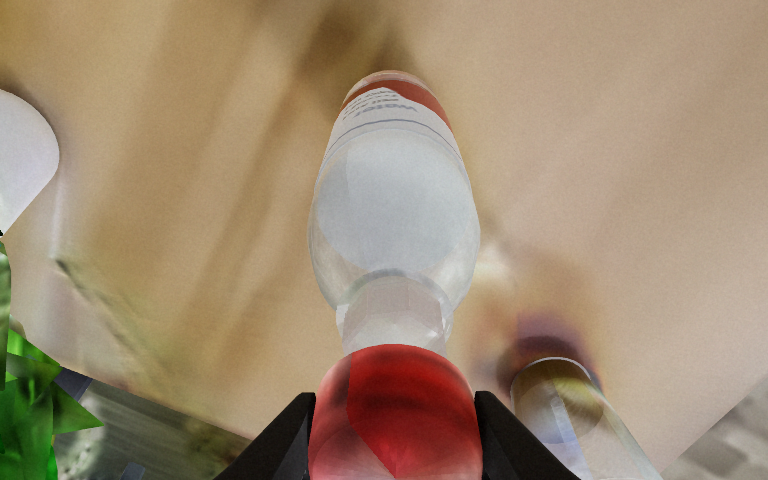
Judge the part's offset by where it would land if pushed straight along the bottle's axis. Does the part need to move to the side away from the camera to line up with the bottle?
Yes
